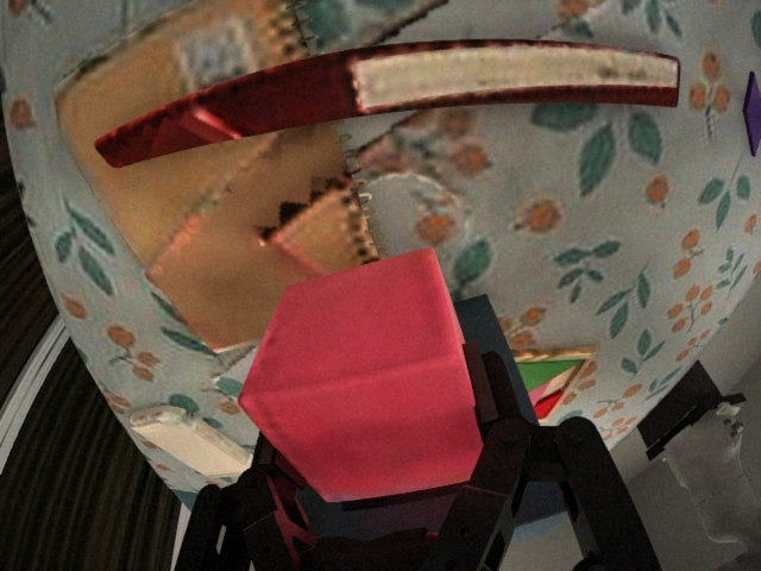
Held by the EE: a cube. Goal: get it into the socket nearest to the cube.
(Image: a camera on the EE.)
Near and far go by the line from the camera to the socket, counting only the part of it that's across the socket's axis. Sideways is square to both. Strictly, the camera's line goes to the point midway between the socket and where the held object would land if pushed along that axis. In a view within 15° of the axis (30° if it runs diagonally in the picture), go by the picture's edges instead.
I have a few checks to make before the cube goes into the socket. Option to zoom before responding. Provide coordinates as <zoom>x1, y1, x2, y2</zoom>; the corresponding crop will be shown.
<zoom>220, 181, 610, 571</zoom>
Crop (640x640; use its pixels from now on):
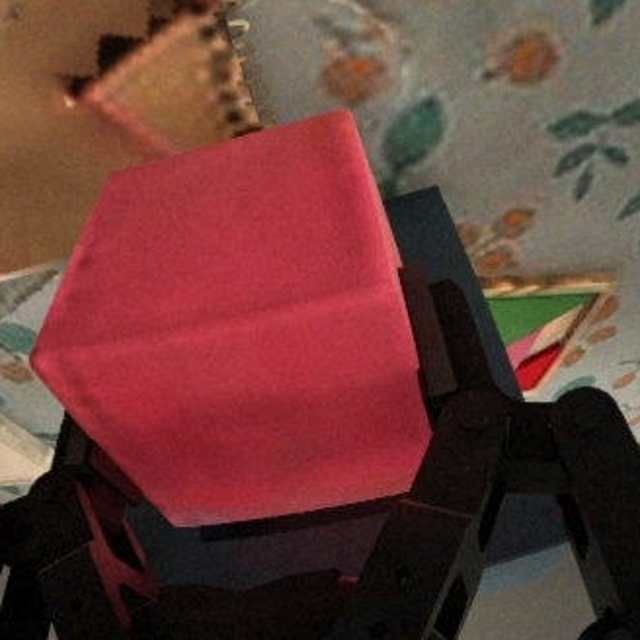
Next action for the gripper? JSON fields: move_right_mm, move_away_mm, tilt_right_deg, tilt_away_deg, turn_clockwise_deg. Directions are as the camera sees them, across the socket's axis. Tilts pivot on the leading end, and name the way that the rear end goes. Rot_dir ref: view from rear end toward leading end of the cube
{"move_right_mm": -4.0, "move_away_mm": 10.6, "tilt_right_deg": -2, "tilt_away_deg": -9, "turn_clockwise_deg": -2}
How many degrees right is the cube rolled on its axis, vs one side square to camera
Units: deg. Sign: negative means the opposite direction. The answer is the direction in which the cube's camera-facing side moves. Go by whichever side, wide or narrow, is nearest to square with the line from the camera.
-17
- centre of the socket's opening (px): (303, 425)
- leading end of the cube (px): (305, 402)
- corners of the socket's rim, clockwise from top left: (197, 360), (390, 315), (437, 499), (200, 543)
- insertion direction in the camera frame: [0.28, 0.74, 0.61]
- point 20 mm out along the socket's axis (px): (288, 398)
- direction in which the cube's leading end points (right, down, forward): [0.31, 0.83, 0.47]
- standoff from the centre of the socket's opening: 30.5 mm
